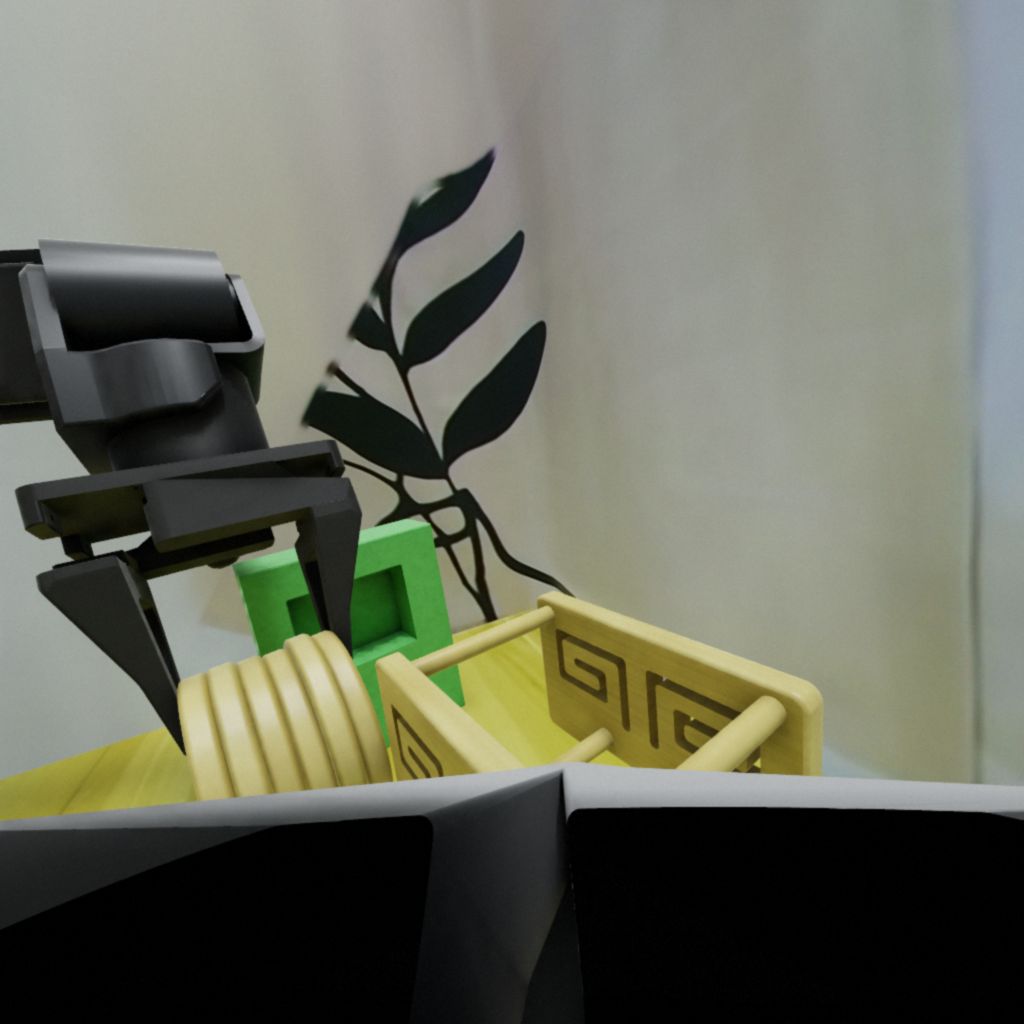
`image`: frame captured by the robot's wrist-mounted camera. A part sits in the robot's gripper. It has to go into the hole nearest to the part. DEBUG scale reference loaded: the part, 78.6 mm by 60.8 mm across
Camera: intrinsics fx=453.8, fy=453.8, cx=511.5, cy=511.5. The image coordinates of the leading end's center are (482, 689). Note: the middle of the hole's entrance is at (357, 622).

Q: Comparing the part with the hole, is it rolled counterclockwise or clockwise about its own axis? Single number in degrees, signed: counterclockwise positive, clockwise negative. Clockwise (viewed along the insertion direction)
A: -2
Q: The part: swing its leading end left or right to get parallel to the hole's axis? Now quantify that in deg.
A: 1° left
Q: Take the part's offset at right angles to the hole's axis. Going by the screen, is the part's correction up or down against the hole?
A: The correction is down on the screen.
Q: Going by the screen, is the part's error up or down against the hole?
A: The error is up on the screen.
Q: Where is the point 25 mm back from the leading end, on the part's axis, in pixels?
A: (519, 718)
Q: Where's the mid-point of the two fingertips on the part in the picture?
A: (576, 804)
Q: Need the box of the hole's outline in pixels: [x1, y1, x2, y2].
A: [285, 563, 417, 687]
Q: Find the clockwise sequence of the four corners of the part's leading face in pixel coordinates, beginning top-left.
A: (372, 659), (550, 590), (562, 710), (400, 807)
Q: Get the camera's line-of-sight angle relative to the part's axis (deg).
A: 41
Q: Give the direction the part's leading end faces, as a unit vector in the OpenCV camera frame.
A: [-0.58, -0.09, 0.81]
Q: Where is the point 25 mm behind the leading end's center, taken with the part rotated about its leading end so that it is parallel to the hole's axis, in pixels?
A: (519, 716)
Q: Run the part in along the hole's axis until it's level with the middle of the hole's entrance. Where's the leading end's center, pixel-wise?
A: (354, 596)
